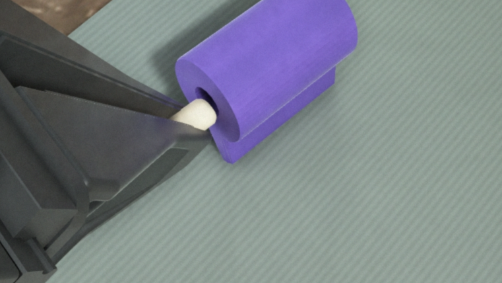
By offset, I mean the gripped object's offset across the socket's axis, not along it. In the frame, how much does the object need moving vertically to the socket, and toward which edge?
1.8 mm, toward the top edge
